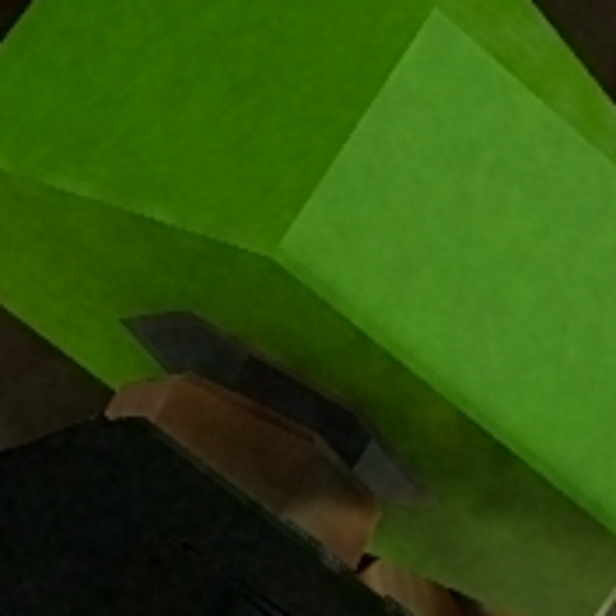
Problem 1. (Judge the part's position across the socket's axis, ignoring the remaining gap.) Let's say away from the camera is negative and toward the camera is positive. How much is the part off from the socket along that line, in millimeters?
+1.9 mm
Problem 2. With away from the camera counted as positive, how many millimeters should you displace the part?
1.9 mm
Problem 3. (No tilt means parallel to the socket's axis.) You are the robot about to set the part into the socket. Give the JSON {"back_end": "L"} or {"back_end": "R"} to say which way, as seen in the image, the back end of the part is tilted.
{"back_end": "R"}
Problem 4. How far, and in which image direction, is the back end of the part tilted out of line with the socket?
4° to the right
